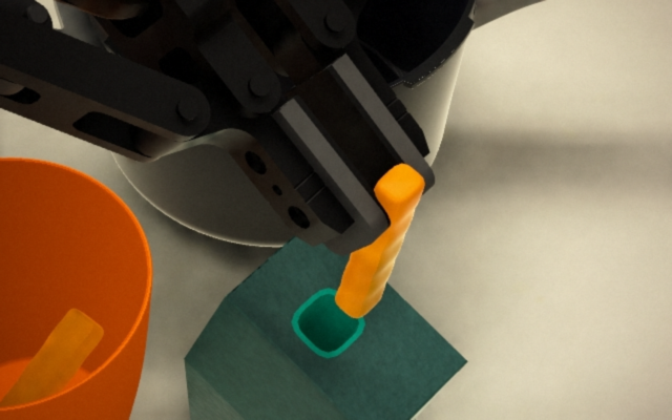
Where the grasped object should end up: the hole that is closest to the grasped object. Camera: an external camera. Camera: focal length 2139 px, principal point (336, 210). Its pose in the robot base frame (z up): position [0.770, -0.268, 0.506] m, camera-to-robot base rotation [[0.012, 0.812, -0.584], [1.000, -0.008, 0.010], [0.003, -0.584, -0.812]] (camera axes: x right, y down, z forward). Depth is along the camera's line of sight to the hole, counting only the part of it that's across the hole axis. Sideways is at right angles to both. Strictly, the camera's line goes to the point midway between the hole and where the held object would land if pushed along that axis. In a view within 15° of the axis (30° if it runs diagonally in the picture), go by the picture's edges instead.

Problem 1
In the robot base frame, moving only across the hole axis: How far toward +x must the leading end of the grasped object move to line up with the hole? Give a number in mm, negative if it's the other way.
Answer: -3.0

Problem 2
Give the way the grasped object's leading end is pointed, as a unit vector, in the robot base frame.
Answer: [-0.06, -0.17, -0.98]

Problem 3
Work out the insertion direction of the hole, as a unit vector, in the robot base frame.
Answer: [-0.10, -0.33, -0.94]

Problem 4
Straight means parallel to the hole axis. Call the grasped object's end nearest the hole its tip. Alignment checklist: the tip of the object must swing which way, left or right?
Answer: left

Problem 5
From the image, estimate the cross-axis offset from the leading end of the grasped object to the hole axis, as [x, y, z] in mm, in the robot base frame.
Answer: [-3.0, -0.6, 0.5]

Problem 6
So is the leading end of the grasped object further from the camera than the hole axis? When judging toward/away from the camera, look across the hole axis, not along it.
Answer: no

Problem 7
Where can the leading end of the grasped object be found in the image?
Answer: (356, 300)

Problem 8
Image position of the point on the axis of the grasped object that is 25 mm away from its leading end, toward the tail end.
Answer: (376, 249)

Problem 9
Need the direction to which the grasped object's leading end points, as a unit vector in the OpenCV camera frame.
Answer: [-0.18, 0.53, 0.83]

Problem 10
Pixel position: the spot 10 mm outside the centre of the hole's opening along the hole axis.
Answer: (341, 306)

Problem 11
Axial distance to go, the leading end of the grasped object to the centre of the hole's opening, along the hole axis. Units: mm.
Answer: 19.8 mm

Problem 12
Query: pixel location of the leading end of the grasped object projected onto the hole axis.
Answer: (354, 289)

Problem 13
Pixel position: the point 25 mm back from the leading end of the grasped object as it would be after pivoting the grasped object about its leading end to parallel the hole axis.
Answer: (392, 255)

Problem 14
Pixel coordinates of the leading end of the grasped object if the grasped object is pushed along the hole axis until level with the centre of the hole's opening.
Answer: (330, 333)
